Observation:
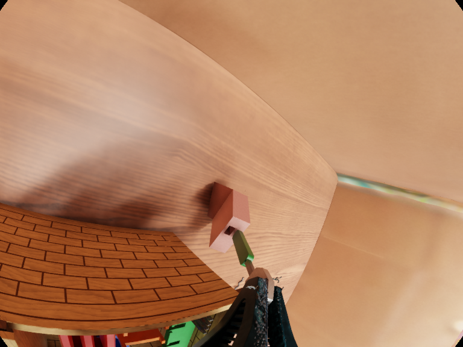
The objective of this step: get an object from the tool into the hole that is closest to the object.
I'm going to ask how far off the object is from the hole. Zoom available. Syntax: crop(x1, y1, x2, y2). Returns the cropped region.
crop(170, 200, 270, 300)
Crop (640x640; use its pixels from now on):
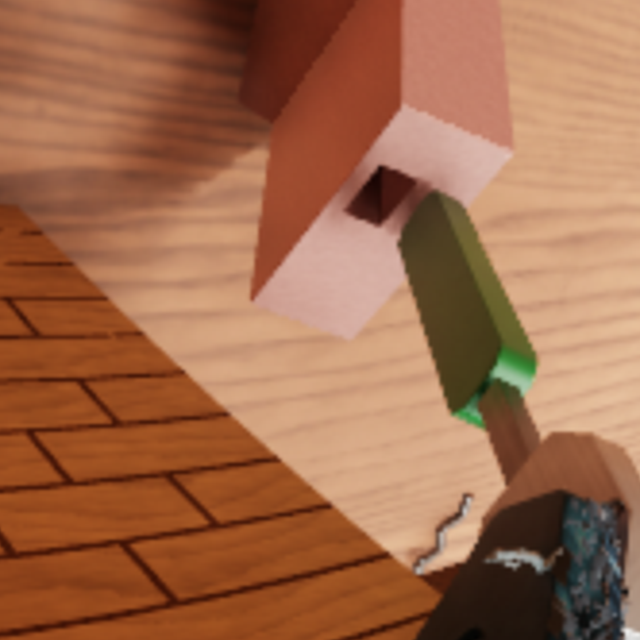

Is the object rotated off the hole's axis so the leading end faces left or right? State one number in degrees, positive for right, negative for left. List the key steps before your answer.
Leading end at (428, 219)
50 mm back along its center line: (480, 354)
If it were straight, that would be at (431, 464)
The difference has a component of 45.3 px right
At about 7.37 px/mm, that's 45.3 / 7.37 = 6.1 mm
Its back end leans asin(6.1 / 50) = 7° that way, so its leading end points left
So: -7

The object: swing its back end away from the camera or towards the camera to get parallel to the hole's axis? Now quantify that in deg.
away, 24°

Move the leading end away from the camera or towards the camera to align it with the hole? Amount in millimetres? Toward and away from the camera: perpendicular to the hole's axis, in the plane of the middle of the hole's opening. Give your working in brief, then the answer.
Leading end at (428, 219), hole at (380, 196)
Gap along the axis ≈ 2.5 mm
Pushed straight in, it lands at (427, 209)
Its miss has a component of 12.6 px away from the camera
Scale that way ≈ 4.14 px/mm
Offset = 12.6 / 4.14 = 3.0 mm
So: towards, 3.0 mm

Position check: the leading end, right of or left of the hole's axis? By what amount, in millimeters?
right, 8.1 mm
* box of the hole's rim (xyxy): [342, 163, 419, 227]
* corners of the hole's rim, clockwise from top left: (380, 163), (419, 179), (380, 227), (342, 212)
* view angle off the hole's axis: 44°
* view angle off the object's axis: 23°
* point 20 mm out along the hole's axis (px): (377, 283)
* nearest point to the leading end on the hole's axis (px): (380, 206)
